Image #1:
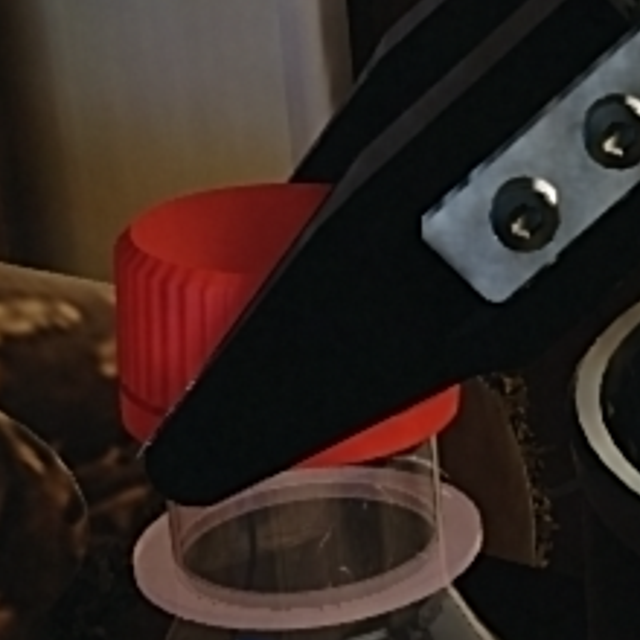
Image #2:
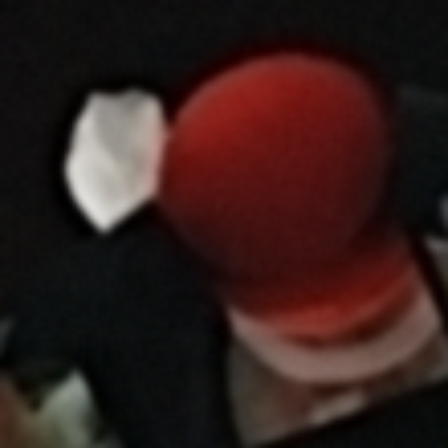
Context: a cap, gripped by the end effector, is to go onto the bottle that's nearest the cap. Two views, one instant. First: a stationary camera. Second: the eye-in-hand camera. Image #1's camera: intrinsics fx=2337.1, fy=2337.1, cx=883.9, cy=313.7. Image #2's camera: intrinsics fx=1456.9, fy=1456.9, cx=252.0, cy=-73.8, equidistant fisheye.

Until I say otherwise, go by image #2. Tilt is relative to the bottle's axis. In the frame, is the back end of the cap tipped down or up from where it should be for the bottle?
down
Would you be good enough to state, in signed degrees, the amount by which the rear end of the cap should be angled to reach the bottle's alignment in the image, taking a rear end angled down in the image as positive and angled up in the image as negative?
-3°
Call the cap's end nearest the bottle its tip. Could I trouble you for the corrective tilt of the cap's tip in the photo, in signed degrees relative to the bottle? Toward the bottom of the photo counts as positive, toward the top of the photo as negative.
+3°
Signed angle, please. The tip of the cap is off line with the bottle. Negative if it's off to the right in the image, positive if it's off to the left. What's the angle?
2°
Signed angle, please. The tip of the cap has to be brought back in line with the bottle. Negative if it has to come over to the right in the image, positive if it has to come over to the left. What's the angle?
-2°
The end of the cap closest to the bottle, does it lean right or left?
It leans left.
